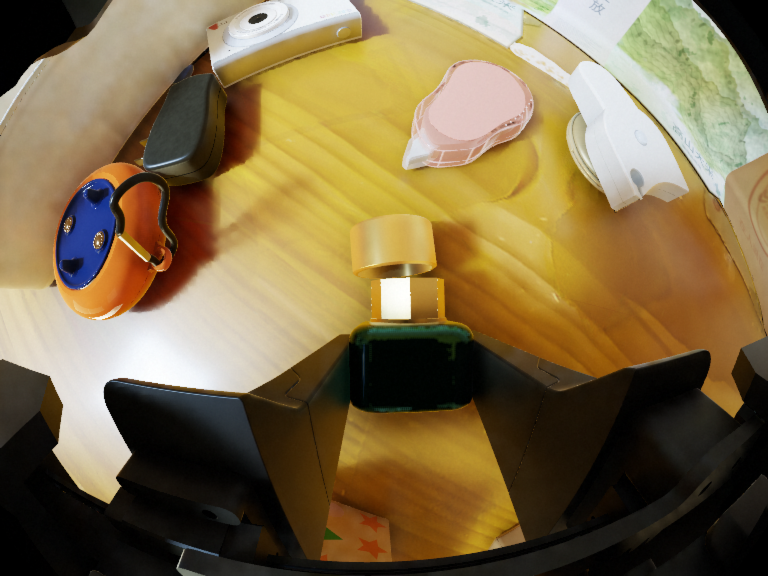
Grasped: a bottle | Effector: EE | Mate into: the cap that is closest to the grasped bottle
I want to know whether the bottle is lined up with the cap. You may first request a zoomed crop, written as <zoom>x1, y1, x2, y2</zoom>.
<zoom>260, 190, 500, 430</zoom>
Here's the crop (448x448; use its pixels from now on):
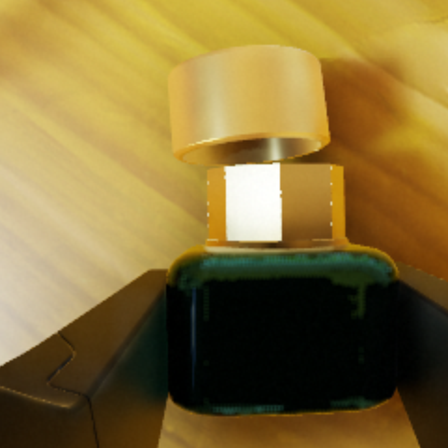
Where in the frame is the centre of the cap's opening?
(252,152)
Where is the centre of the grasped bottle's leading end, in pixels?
(275,166)
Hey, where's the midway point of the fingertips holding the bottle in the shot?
(264,294)
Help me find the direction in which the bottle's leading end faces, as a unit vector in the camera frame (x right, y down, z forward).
[-0.01, -1.00, 0.06]
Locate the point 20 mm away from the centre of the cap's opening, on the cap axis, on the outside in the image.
(262,255)
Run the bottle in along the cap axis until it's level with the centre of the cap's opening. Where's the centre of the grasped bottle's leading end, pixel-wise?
(273,147)
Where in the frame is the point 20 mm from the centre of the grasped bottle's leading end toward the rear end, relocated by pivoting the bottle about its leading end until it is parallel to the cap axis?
(286,273)
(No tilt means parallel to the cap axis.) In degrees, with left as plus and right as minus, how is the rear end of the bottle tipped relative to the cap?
+5°
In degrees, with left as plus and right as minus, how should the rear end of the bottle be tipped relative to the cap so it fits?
-5°
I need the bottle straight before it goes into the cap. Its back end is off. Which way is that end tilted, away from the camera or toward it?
Away from the camera.
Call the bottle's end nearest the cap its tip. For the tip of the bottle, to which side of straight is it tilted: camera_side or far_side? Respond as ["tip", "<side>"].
["tip", "camera_side"]
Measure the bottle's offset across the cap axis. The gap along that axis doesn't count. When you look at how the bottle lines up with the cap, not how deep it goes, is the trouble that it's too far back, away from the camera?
No
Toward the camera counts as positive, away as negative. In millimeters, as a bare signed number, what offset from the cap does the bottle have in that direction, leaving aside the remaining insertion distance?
3.4
